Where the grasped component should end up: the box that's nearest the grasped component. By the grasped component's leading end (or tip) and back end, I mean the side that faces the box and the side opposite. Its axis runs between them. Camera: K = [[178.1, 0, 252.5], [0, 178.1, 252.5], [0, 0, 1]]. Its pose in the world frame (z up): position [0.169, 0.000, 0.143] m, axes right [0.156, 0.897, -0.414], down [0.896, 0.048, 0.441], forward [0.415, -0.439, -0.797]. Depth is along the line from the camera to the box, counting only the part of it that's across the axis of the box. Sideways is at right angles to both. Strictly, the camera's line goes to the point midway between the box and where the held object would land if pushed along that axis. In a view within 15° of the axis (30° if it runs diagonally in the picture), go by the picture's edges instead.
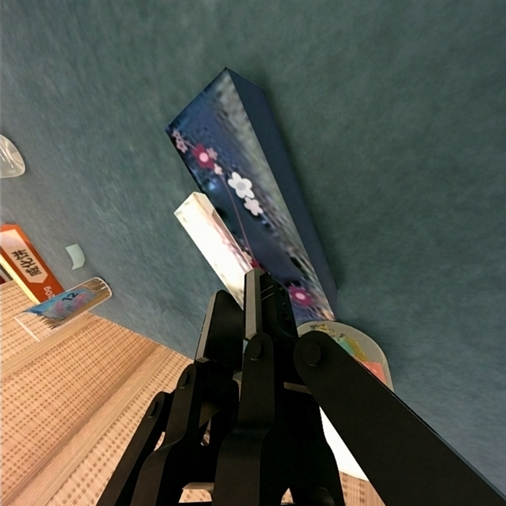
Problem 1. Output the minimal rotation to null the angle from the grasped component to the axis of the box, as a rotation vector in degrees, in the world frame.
[7, 14, 0]
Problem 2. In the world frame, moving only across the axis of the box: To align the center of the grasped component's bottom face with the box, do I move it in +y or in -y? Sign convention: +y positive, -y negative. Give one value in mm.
7.5
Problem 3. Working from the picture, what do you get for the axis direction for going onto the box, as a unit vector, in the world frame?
[0.00, 0.00, -1.00]
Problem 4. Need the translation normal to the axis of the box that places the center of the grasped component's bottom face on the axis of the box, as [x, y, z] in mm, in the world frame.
[-9.1, 7.5, 0.0]
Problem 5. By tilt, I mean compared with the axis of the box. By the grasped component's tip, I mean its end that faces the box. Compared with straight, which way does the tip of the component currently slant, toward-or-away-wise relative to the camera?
Away from the camera
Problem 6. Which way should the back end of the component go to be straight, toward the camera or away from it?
Away from the camera, by 14°.
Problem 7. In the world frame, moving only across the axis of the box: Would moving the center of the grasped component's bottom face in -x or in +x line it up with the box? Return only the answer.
-x
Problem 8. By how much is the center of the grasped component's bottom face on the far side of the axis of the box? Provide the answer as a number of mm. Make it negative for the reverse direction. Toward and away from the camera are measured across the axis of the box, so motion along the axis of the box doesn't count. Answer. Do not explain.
11.4
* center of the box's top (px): (253, 228)
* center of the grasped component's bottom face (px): (228, 256)
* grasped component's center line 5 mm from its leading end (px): (224, 258)
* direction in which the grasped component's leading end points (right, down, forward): [0.33, -0.22, 0.92]
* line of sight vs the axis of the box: 32°
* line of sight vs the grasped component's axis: 31°
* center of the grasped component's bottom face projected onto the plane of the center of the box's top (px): (246, 240)
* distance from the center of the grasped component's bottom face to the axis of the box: 11.8 mm
